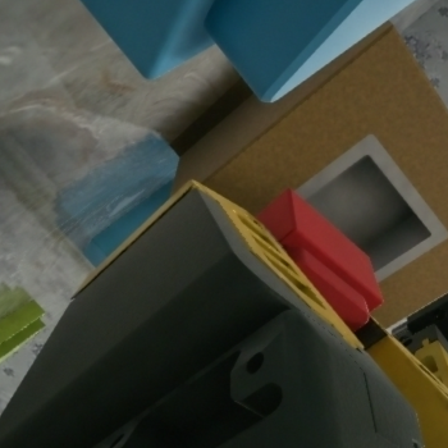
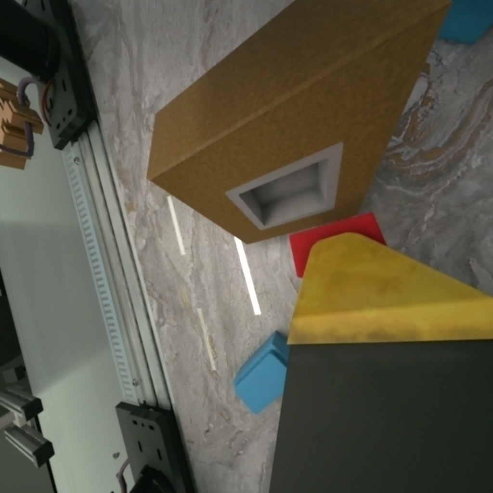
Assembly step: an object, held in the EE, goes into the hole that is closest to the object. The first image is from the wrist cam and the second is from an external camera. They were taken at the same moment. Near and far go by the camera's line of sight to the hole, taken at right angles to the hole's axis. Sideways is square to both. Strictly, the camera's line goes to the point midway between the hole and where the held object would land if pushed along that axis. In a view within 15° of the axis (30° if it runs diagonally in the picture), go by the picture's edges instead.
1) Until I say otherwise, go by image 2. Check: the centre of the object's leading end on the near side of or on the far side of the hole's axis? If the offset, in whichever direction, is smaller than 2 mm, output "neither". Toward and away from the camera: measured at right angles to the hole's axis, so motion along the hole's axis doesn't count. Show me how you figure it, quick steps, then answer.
Image 2: leading end at (328, 236), hole at (287, 201)
Image 1: leading end at (288, 260), hole at (352, 230)
Let g be the gap along the axis, d the offset away from image 2's camera, and s the offset to the right in image 2
s ≈ 13.7 mm
In image 2 it looks 21.9 mm out along the axis: 0.84 g + 0.54 d - 0.06 s = 21.9
In image 1 it looks 2.9 mm out along the axis: 0.56 g - 0.75 d + 0.34 s = 2.9
Solving: g = 17.3 mm, d = 15.2 mm
Answer: Far side
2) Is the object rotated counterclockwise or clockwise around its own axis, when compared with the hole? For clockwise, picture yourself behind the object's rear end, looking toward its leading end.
Counterclockwise
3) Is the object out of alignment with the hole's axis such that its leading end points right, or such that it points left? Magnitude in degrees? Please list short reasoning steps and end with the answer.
Leading end at (328, 236)
10 mm back along its center line: (334, 255)
If it were straight, that would be at (334, 255)
The difference has a component of 0.4 px left
At about 2.39 px/mm, that's 0.4 / 2.39 = 0.2 mm
Its rear end leans asin(0.2 / 10) = 1° that way, so its leading end points right
Answer: 1° right
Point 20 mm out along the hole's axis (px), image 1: (363, 270)
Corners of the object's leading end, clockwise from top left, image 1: (204, 264), (288, 186), (370, 257), (288, 322)
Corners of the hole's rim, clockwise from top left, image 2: (237, 194), (328, 157), (326, 207), (264, 226)
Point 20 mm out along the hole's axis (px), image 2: (296, 239)
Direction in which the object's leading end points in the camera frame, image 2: [-0.09, -0.94, 0.34]
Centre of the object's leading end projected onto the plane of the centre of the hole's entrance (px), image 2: (318, 206)
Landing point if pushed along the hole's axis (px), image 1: (284, 226)
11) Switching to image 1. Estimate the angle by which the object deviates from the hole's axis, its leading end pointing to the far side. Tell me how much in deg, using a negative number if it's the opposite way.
0
